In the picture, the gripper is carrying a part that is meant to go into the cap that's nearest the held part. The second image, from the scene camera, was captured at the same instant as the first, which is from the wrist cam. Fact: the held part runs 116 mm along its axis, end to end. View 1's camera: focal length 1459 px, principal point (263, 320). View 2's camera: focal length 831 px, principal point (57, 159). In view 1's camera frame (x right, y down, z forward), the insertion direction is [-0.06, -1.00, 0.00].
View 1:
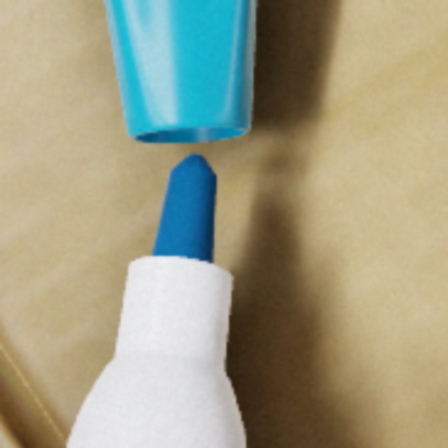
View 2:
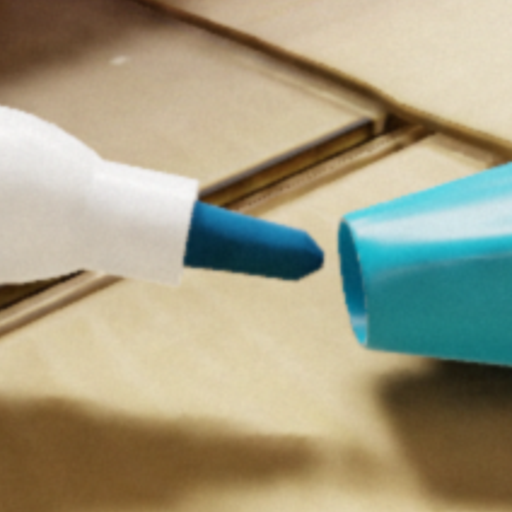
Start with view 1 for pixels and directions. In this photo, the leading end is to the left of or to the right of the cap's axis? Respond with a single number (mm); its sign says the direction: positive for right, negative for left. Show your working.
Leading end at (195, 156), cap at (189, 135)
Gap along the axis ≈ 2.5 mm
Pushed straight in, it lands at (194, 131)
Its miss has a component of 4.8 px right
Scale that way ≈ 10.07 px/mm
Offset = 4.8 / 10.07 = 0.5 mm
Answer: 0.5
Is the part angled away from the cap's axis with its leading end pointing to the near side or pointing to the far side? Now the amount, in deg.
far side, 15°
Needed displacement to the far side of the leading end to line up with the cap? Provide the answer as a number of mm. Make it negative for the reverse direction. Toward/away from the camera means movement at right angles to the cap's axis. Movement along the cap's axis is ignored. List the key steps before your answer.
View 1: leading end at (195, 156), cap at (189, 135)
View 2: leading end at (322, 260), cap at (352, 281)
Let g be the gap along the axis, d the offset away from view 1's camera, and s the offset to the right in view 1
s ≈ 0.5 mm
In view 1 it looks 2.1 mm out along the axis: 0.99 g + 0.13 d = 2.1
In view 2 it looks -2.1 mm across the axis (down is positive): 0.82 d + 0.57 s = -2.1
Solving: g = 2.5 mm, d = -2.9 mm
Answer: 2.9
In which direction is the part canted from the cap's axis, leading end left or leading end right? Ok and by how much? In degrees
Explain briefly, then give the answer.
Leading end at (195, 156)
20 mm back along its center line: (170, 353)
If it were straight, that would be at (208, 359)
The difference has a component of 36.9 px left
At about 10.36 px/mm, that's 36.9 / 10.36 = 3.6 mm
Its rear end leans asin(3.6 / 20) = 10° that way, so its leading end points right
Answer: right, 10°
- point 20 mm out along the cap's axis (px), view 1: (202, 334)
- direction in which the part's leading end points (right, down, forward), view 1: [0.11, -0.96, 0.26]
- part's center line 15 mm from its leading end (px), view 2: (157, 227)
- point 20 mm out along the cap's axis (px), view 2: (132, 303)
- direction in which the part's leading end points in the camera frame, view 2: [0.96, 0.18, -0.21]
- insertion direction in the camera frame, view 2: [0.98, -0.13, -0.16]
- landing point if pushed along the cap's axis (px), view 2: (351, 257)
